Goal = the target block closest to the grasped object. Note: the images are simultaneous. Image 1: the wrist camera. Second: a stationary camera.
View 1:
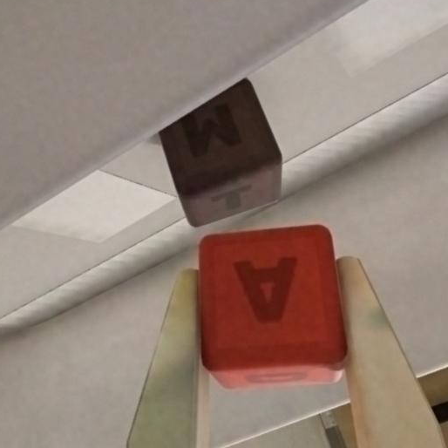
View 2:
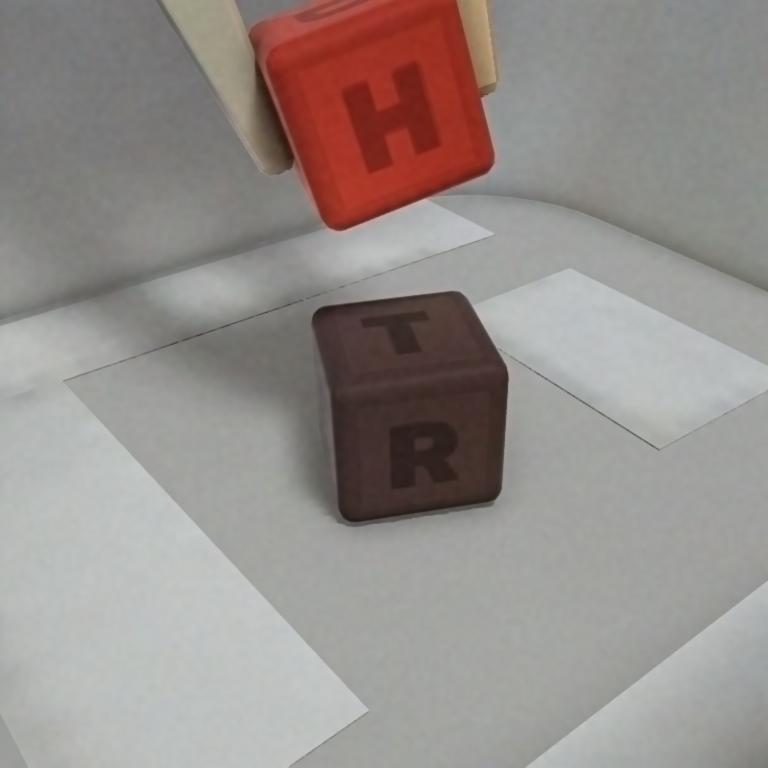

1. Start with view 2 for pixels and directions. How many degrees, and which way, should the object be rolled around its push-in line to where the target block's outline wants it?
3° clockwise.
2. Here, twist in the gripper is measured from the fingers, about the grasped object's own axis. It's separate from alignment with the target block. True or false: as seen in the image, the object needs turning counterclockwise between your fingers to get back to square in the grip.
False
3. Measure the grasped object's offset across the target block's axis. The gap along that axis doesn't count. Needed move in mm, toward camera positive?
17 mm
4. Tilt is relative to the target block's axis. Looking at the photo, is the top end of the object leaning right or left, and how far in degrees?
Left, 16°
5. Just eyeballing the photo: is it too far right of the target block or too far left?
It's too far left.
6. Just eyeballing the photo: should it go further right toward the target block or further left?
It should go further right.
